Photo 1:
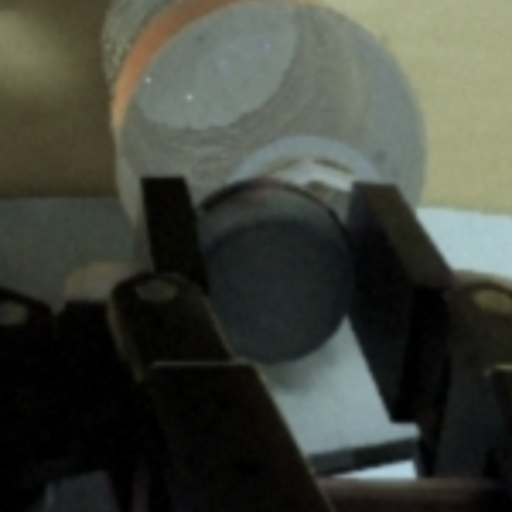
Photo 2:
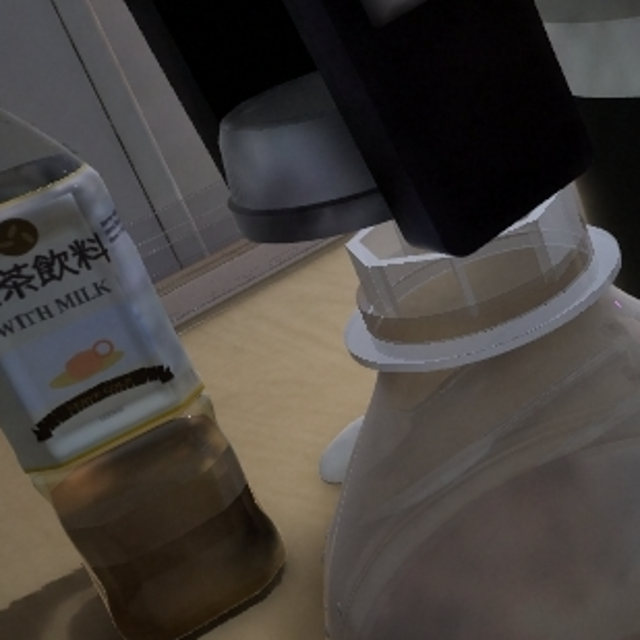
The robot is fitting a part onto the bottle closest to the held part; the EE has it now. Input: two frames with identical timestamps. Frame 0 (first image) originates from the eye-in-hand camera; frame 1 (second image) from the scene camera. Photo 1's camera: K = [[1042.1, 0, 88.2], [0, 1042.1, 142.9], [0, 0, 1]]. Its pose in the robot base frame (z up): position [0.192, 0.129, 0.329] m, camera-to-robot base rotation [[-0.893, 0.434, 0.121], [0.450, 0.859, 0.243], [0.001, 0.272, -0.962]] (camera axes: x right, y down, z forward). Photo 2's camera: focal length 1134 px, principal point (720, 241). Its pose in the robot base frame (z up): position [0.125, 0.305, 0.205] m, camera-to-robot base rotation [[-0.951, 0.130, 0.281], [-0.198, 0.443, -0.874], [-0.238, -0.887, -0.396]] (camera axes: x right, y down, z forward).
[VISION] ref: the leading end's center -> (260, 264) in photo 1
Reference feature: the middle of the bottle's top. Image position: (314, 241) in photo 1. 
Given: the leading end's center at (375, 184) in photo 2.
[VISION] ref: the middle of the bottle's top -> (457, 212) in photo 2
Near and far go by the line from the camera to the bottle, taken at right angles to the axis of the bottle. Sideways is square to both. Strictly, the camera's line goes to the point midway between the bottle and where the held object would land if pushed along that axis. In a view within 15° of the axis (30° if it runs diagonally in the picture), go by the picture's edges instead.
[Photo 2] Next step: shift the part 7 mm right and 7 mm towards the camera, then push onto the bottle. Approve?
Yes. It's already straight, so go ahead.
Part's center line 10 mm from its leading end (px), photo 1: (271, 288)
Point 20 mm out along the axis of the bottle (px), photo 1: (342, 290)
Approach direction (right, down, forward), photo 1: [0.00, -0.27, 0.96]
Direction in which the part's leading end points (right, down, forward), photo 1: [-0.01, -0.26, 0.97]
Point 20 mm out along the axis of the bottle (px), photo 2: (392, 34)
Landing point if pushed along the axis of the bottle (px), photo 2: (388, 216)
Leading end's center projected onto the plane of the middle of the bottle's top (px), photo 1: (256, 255)
